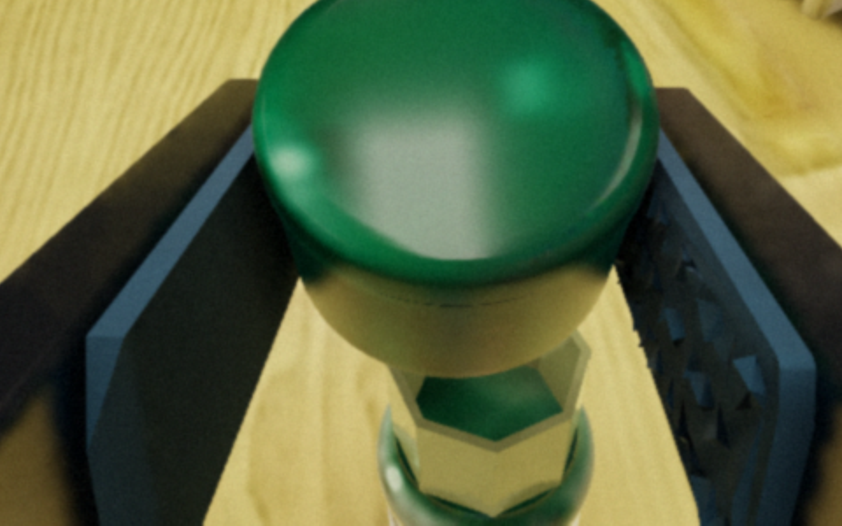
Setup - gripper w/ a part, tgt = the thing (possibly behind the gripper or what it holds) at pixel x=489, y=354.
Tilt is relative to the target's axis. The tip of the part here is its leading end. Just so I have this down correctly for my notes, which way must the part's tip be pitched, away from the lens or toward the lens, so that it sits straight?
Toward

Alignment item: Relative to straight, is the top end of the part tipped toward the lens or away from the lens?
The top end is tipped 12° toward the lens.

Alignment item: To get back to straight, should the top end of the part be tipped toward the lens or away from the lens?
The top end should be tipped 12° away from the lens.

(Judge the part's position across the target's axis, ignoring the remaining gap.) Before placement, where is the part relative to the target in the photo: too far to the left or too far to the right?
It's too far to the left.

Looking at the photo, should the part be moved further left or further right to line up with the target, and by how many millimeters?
Further right, 4 mm

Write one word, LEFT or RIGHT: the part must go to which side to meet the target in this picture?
RIGHT

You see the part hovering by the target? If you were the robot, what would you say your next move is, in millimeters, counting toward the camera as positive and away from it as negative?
-5 mm

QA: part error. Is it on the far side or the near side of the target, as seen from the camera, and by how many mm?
Near side, 5 mm
